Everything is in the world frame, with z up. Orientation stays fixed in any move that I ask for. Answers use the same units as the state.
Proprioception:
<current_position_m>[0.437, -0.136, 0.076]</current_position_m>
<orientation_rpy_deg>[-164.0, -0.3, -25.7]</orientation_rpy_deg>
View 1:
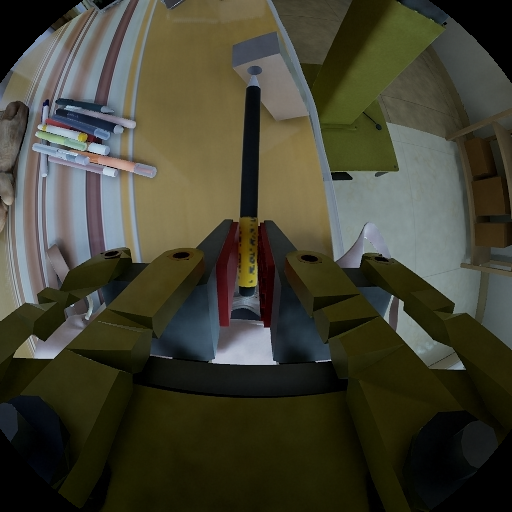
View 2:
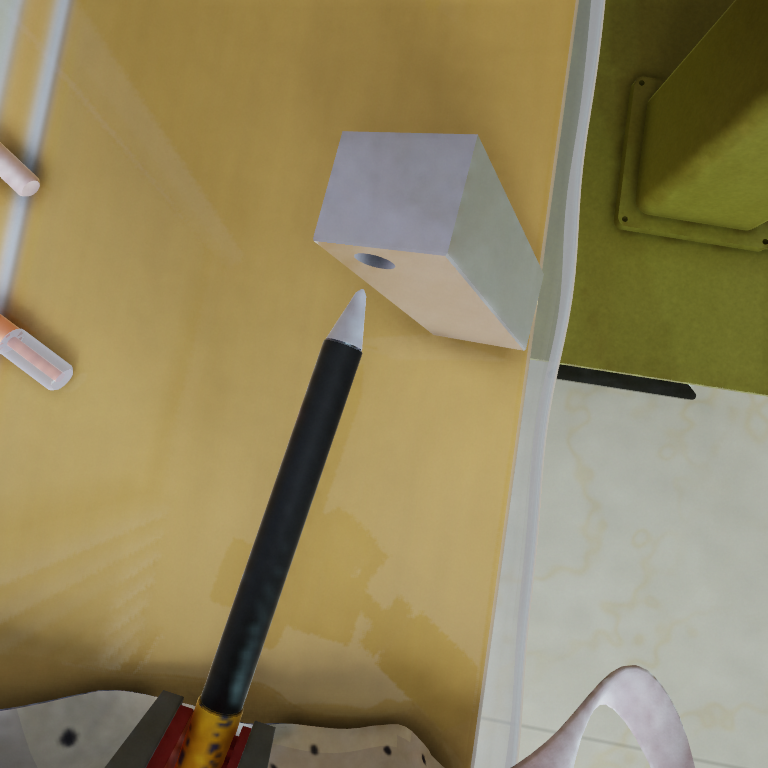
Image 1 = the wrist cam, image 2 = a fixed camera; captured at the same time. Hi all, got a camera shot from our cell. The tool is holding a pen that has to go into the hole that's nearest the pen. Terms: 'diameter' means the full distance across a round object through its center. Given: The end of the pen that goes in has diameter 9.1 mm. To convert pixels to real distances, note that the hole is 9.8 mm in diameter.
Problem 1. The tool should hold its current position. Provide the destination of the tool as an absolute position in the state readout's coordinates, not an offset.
[0.437, -0.136, 0.076]
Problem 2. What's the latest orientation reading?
[-164.0, -0.3, -25.7]
